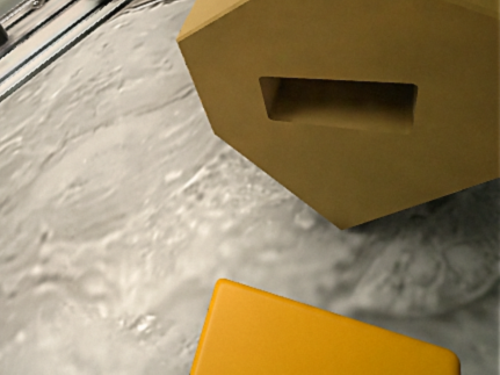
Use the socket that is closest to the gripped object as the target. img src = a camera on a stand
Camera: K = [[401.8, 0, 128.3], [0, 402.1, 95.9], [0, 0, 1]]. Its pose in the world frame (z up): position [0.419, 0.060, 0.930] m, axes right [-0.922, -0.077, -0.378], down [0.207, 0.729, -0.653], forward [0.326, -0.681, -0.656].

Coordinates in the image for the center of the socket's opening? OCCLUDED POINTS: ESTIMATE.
(332, 104)
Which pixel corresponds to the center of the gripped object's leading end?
(324, 323)
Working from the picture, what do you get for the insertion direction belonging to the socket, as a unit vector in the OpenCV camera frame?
[0.41, -0.75, 0.51]
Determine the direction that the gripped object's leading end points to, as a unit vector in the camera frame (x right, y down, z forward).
[0.40, -0.75, 0.53]
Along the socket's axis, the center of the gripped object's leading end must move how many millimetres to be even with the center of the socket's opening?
45 mm
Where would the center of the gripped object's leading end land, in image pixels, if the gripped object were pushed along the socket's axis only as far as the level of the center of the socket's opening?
(361, 84)
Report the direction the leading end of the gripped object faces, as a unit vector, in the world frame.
[-0.35, -0.94, -0.01]
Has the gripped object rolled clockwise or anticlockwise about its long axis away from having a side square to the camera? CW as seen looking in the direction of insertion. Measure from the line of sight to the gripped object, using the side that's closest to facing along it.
Anticlockwise
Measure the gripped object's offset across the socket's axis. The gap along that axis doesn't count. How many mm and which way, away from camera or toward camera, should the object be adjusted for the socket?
7 mm away from the camera.
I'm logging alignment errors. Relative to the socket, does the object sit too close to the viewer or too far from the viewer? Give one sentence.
It sits too close to the viewer.
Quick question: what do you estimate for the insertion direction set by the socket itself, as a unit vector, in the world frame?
[-0.37, -0.93, 0.00]
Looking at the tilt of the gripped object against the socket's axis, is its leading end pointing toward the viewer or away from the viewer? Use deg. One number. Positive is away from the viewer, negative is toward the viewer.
1
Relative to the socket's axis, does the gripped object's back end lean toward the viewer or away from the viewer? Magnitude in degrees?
Toward, 1°
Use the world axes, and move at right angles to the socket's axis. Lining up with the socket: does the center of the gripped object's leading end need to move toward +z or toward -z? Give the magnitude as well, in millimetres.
-z, 7 mm
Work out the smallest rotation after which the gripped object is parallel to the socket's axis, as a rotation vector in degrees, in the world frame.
[-1, 0, -1]
